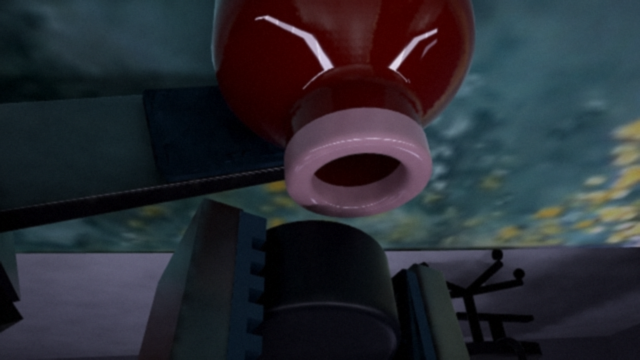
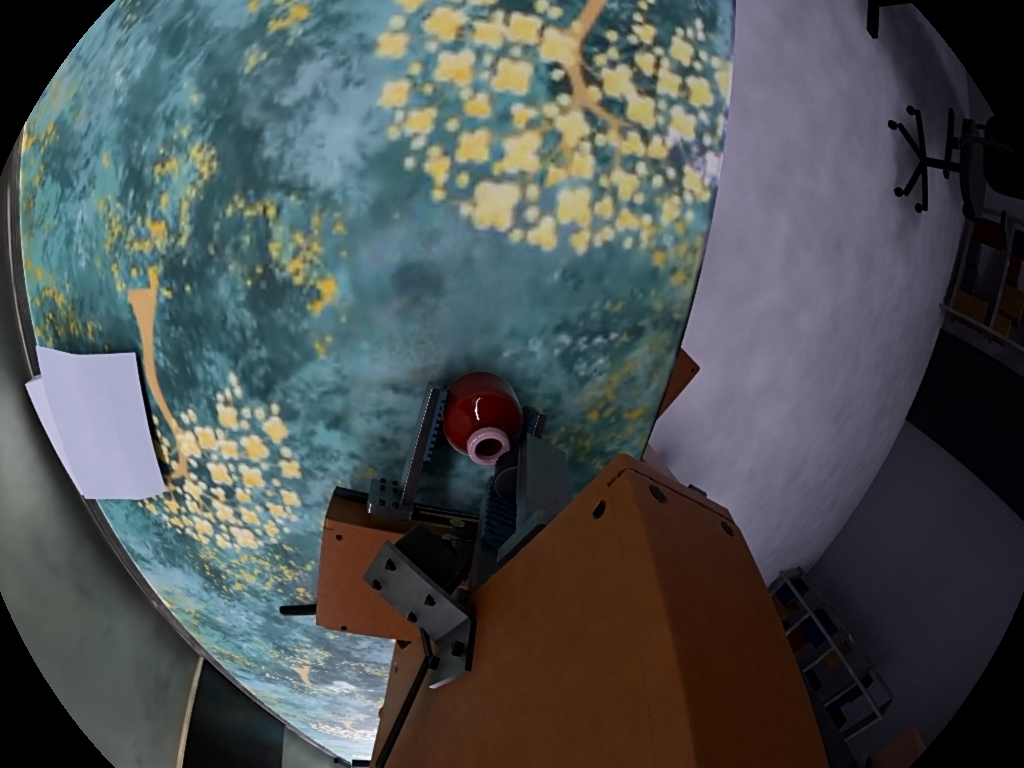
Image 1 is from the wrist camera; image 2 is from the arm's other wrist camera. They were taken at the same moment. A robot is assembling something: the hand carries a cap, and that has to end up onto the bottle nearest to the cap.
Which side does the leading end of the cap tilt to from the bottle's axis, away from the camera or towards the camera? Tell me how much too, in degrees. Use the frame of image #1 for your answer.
Away, 16°
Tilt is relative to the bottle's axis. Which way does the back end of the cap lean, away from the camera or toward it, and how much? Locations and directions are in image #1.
Toward the camera, 16 degrees.
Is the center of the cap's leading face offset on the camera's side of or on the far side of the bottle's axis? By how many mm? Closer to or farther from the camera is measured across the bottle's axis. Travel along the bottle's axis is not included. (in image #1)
Far side, 14.1 mm
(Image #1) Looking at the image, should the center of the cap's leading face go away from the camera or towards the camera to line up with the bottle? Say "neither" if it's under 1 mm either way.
Towards
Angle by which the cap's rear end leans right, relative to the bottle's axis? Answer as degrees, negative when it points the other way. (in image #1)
1
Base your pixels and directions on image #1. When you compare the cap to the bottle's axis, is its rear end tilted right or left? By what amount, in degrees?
Right, 1°
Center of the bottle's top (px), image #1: (358, 185)
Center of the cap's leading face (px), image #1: (309, 273)
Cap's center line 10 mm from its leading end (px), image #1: (312, 328)
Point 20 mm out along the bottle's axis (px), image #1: (376, 321)
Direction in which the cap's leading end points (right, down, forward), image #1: [-0.07, -0.67, 0.74]
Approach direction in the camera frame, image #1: [-0.07, -0.84, 0.54]
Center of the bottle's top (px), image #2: (489, 450)
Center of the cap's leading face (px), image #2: (519, 468)
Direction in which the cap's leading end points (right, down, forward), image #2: [0.08, -0.45, 0.89]
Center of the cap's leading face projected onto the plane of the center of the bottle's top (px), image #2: (516, 460)
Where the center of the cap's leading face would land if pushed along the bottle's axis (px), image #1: (307, 232)
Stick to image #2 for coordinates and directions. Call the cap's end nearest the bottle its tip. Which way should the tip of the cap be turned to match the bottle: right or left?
Left
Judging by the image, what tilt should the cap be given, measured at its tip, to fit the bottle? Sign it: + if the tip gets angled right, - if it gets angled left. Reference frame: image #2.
-15°
